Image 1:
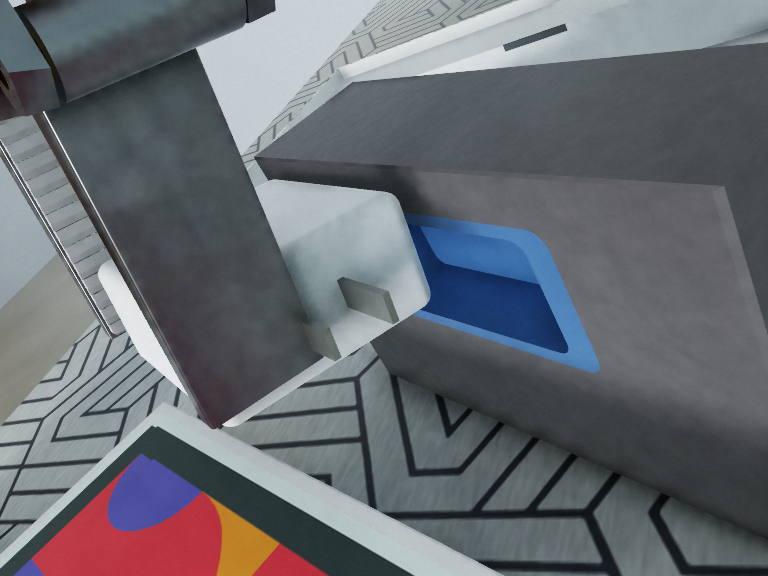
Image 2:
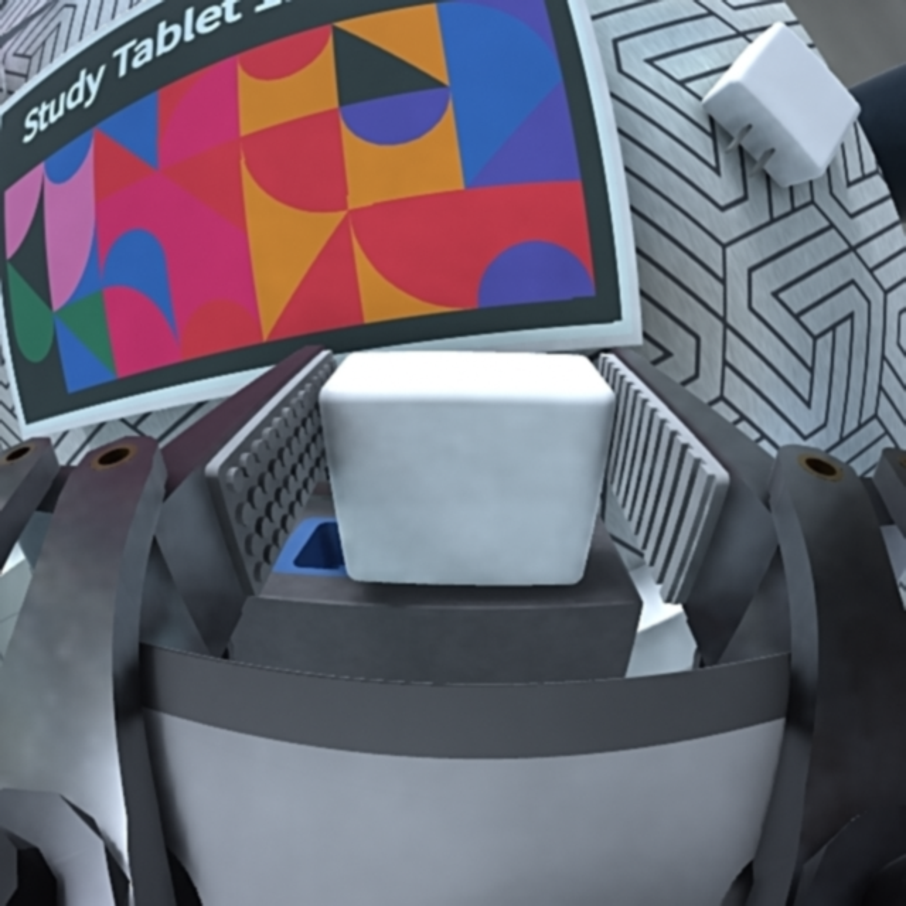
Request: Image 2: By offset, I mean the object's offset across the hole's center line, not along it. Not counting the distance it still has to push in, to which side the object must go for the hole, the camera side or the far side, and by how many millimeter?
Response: To the far side, 17.3 mm.
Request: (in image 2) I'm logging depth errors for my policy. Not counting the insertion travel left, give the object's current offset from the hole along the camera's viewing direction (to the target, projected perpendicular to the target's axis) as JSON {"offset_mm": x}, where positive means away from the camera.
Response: {"offset_mm": -17.3}
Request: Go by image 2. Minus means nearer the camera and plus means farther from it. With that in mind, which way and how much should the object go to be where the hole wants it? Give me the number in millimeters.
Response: +17.3 mm
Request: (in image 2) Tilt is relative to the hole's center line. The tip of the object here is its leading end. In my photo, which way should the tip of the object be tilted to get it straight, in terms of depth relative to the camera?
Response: Toward the camera
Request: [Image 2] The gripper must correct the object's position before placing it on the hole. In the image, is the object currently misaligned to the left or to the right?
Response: To the right
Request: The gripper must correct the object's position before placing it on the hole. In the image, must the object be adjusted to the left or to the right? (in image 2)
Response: To the left
